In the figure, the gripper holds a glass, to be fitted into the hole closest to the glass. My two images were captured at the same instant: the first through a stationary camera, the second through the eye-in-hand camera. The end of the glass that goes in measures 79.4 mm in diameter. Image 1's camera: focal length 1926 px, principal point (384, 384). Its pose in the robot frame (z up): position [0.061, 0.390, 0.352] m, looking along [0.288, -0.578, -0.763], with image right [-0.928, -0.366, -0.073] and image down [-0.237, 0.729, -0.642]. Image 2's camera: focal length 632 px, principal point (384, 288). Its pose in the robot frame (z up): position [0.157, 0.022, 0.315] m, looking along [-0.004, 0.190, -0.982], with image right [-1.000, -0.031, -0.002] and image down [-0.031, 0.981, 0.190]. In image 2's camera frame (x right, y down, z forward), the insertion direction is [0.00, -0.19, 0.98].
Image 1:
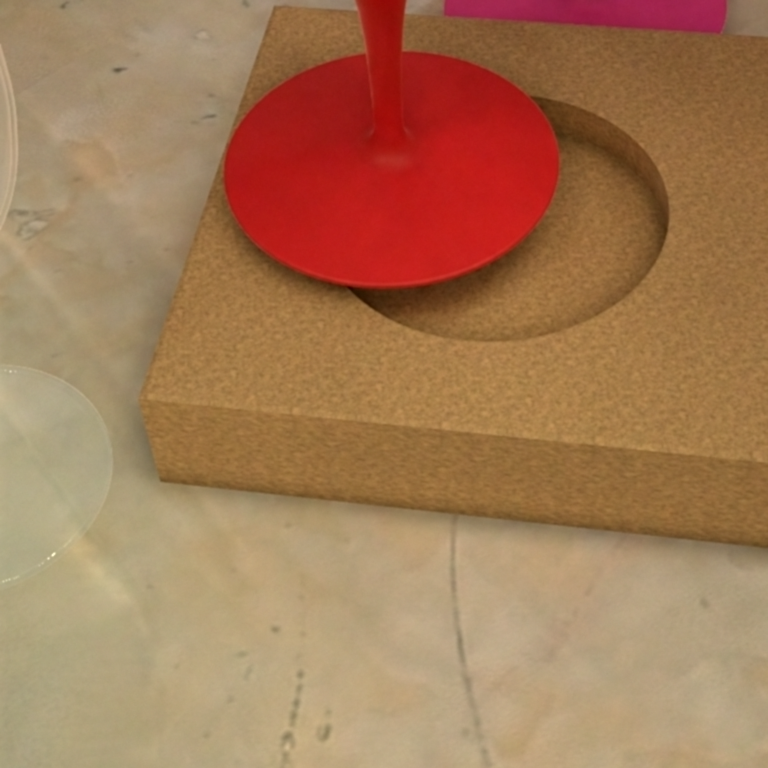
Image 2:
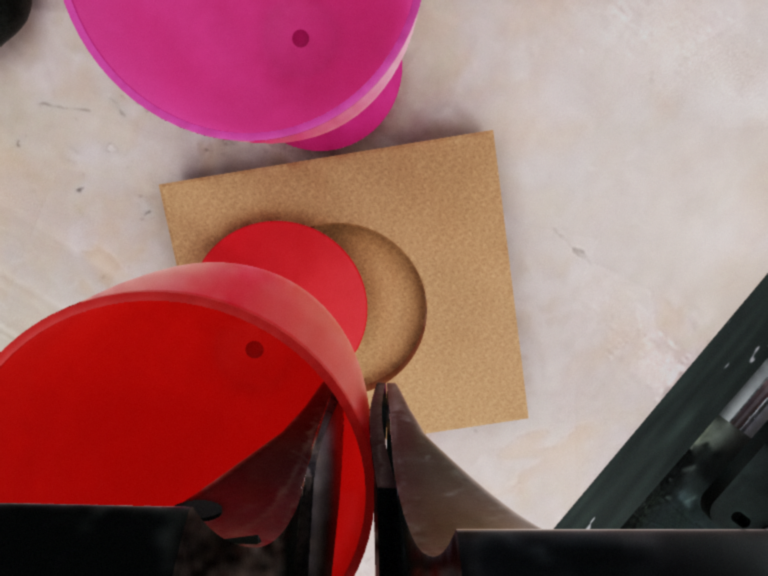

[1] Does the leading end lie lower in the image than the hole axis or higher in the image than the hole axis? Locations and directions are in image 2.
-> Higher
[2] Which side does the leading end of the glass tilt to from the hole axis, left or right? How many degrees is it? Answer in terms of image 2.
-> 1° left
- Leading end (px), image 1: (391, 166)
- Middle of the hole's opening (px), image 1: (493, 210)
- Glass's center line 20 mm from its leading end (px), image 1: (387, 103)
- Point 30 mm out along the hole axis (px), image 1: (489, 115)
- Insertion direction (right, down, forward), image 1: [0.07, 0.64, 0.76]
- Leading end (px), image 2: (279, 308)
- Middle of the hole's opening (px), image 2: (338, 311)
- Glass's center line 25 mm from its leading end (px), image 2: (271, 322)
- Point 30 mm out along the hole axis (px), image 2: (333, 328)
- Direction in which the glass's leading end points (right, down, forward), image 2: [-0.02, -0.19, 0.98]
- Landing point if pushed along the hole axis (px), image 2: (281, 306)
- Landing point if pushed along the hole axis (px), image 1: (392, 182)
